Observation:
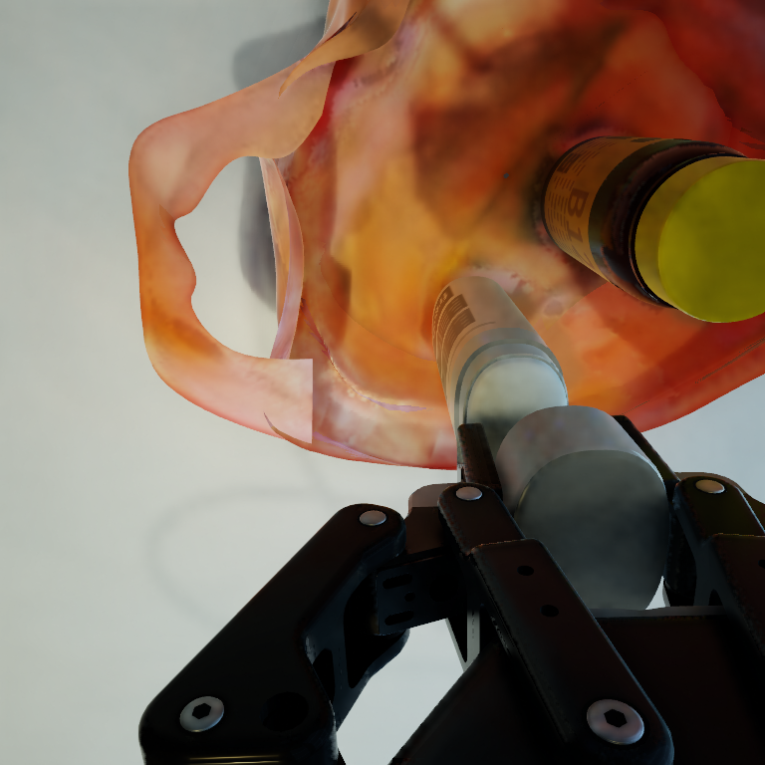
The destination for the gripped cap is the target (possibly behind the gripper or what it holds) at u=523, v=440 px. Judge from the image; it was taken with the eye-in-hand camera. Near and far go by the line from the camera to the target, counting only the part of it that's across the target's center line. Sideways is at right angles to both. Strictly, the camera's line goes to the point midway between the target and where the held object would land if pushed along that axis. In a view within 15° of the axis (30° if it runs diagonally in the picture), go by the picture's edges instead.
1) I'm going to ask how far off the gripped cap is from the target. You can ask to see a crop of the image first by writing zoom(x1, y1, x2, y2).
zoom(420, 350, 720, 650)
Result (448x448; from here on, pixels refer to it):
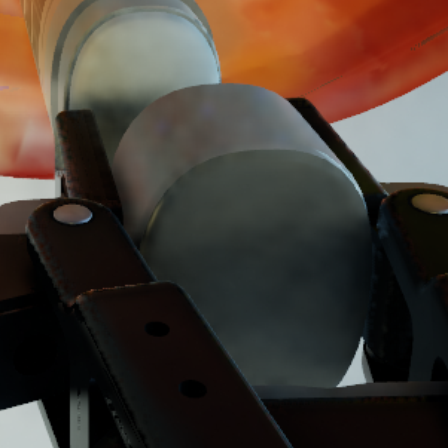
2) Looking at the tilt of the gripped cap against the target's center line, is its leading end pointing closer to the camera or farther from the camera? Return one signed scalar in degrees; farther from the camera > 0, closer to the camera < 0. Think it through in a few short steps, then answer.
Leading end at (210, 218)
20 mm back along its center line: (250, 294)
If it were straight, that would be at (251, 296)
The difference has a component of 1.9 px closer to the camera
At about 6.34 px/mm, that's 1.9 / 6.34 = 0.3 mm
Its back end leans asin(0.3 / 20) = 1° that way, so its leading end points farther from the camera
Final answer: 1
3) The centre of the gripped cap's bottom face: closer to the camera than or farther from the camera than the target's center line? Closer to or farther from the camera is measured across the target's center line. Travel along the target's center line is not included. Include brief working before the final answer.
Leading end at (210, 218), target at (154, 135)
Gap along the axis ≈ 25.1 mm
Pushed straight on, it lands at (172, 143)
Its miss has a component of 15.3 px farther from the camera
Scale that way ≈ 5.11 px/mm
Offset = 15.3 / 5.11 = 3.0 mm
Final answer: Farther
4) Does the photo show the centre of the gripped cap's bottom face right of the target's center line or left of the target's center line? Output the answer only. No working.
Right
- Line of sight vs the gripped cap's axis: 33°
